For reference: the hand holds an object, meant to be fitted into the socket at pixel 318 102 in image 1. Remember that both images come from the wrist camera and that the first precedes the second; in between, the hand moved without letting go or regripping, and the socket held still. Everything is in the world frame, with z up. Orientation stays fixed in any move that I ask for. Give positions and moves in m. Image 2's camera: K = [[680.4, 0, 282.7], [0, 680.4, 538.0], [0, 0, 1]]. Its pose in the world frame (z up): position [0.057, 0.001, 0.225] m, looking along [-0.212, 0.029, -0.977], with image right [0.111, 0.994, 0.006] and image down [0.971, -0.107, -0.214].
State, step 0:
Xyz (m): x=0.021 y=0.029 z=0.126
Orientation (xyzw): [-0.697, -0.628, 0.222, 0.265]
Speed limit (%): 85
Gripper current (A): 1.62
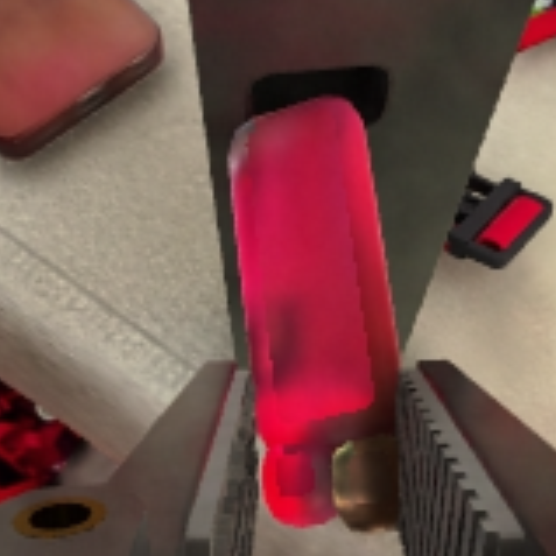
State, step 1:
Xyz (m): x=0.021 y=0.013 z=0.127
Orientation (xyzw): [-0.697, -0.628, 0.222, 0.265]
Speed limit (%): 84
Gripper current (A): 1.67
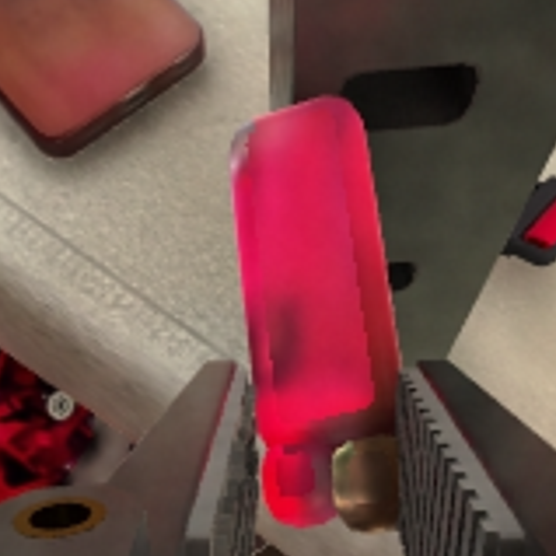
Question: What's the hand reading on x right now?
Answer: 0.021
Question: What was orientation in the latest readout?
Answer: [-0.697, -0.628, 0.222, 0.265]
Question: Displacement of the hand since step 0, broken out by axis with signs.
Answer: x=0.000 y=-0.016 z=0.001
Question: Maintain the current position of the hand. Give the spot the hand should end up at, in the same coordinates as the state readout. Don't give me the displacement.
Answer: x=0.021 y=0.013 z=0.127
